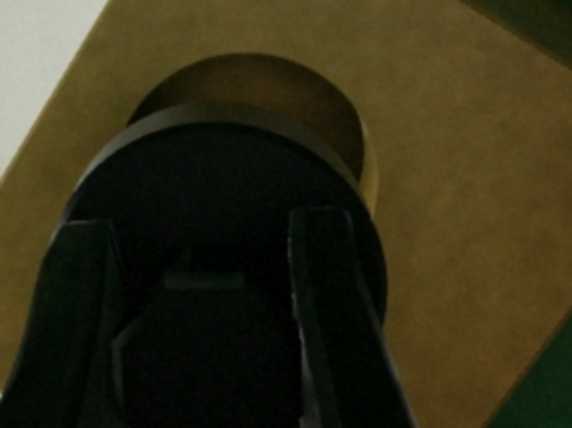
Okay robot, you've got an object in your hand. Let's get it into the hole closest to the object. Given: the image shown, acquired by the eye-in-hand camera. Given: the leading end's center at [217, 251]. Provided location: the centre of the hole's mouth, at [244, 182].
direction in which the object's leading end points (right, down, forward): [0.09, -0.17, 0.98]
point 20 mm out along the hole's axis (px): [247, 219]
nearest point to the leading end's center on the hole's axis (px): [249, 248]
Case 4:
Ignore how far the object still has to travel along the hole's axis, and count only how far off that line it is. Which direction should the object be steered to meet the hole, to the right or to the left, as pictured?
It should be steered to the right.
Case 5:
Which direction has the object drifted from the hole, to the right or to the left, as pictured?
It has drifted to the left.
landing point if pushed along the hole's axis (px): [218, 185]
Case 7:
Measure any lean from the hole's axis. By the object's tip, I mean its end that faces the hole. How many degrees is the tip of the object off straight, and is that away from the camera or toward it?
1.6°, away from the camera
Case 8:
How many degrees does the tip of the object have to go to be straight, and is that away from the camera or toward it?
1.6°, toward the camera
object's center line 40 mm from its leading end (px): [207, 370]
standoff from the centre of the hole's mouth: 33 mm
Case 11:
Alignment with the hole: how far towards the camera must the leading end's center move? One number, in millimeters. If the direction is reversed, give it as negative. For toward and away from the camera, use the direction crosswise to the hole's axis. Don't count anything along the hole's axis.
0
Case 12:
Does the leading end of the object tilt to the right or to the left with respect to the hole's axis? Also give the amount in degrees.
right, 1.1 deg
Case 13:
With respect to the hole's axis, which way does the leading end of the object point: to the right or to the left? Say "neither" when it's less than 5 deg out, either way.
neither
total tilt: 1.9 deg
